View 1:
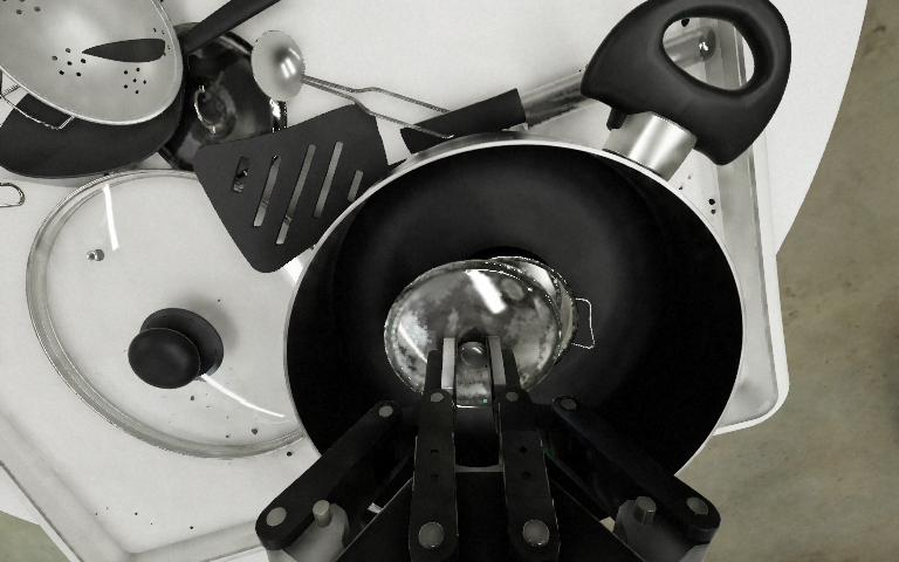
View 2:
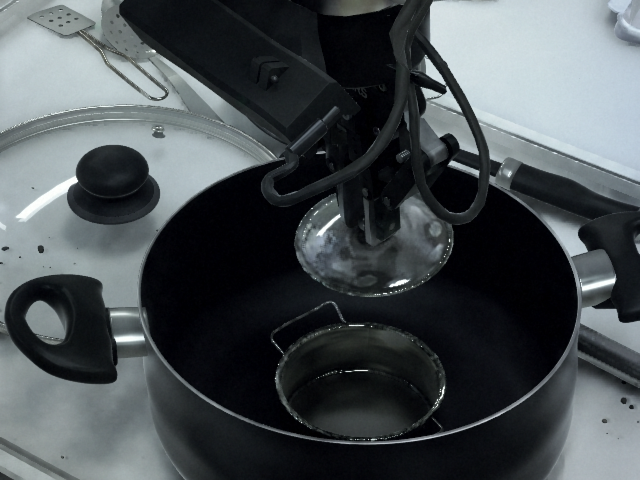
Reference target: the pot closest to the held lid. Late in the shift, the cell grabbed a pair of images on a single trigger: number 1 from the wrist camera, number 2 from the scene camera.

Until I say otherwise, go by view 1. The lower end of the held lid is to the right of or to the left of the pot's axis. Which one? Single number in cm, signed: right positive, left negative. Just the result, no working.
-1.64
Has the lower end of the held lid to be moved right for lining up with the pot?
yes
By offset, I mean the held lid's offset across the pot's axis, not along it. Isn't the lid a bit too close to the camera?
Yes
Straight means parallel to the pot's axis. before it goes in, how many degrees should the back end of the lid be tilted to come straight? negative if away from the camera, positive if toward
+6°
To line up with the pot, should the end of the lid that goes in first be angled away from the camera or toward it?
away
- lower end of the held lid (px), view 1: (473, 339)
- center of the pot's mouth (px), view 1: (511, 378)
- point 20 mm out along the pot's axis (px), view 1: (516, 401)
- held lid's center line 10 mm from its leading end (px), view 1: (474, 351)
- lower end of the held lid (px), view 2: (374, 240)
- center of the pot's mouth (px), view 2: (359, 285)
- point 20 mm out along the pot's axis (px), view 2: (360, 257)
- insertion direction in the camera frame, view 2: [-0.01, 0.77, 0.64]
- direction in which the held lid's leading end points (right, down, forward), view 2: [0.06, 0.72, 0.69]
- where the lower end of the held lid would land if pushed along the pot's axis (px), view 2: (373, 247)
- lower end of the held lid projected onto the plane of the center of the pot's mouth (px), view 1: (472, 334)
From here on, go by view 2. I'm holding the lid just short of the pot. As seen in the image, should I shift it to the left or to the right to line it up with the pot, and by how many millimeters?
To the left, 7.3 mm
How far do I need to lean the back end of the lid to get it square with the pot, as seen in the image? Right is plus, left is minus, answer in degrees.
4°
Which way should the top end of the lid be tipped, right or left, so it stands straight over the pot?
It should be tipped right.
